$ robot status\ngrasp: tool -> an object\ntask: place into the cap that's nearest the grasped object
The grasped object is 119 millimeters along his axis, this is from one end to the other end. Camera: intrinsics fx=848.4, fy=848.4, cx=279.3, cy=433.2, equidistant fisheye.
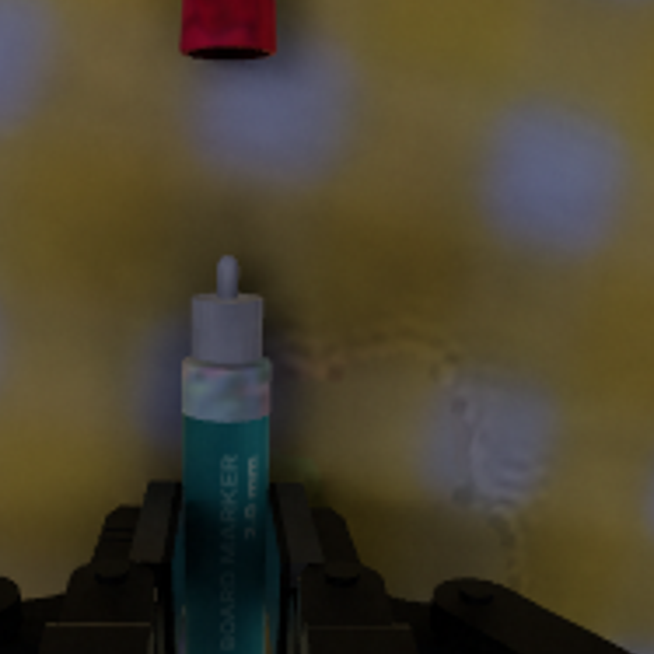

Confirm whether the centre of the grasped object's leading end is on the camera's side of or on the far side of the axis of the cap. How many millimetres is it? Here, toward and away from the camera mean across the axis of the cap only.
Unclear from this view: somewhere between 3.0 mm to the camera's side and 15.0 mm to the far side. I'd look again from closer, or from another side.
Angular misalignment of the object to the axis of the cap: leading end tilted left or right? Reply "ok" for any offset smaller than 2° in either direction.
ok
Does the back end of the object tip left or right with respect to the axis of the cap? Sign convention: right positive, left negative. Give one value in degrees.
-1
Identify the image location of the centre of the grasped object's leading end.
[227, 255]
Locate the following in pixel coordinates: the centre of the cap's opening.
[228, 53]
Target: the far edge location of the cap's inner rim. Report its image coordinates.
[228, 58]
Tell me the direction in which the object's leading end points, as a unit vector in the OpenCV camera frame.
[0.02, -0.95, -0.30]
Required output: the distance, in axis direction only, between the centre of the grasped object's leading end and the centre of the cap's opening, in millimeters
34.8 mm
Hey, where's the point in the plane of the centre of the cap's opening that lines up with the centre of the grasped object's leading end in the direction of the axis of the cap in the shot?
[227, 52]
